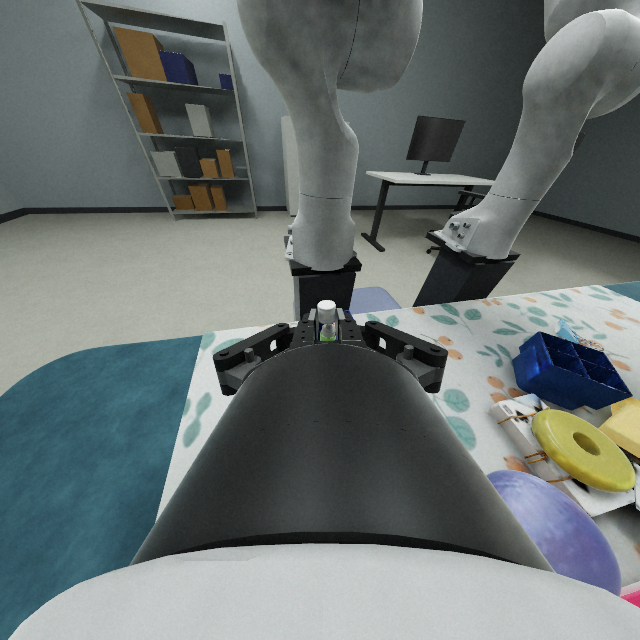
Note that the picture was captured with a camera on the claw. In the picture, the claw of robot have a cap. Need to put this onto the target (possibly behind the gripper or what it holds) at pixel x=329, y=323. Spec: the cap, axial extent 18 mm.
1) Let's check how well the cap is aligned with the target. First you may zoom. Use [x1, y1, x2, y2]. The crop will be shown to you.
[290, 270, 390, 370]
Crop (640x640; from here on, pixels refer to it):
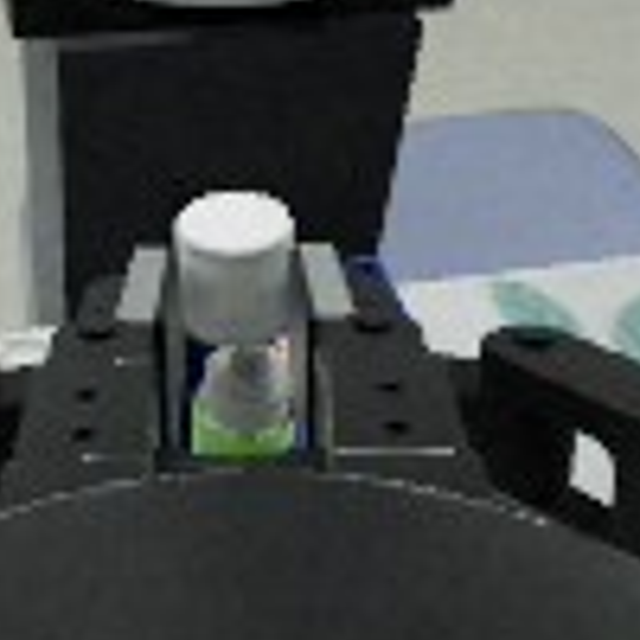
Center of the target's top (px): (253, 345)
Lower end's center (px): (235, 317)
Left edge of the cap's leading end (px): (180, 315)
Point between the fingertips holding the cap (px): (234, 319)
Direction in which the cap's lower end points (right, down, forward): [0.04, 0.82, 0.57]
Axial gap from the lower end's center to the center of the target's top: 8 mm
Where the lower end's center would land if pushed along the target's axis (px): (232, 351)
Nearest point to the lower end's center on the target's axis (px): (257, 310)
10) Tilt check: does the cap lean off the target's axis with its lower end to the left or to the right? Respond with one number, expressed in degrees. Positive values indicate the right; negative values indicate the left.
+6
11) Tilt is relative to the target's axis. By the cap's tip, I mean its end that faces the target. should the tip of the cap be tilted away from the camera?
yes
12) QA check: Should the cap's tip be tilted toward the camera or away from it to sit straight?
The tip should be tilted 8° away from the camera.
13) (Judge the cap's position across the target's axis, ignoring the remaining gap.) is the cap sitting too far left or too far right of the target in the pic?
too far left
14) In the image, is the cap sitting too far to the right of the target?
No
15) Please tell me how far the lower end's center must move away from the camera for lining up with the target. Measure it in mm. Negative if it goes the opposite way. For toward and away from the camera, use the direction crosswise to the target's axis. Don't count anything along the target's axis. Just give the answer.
+2
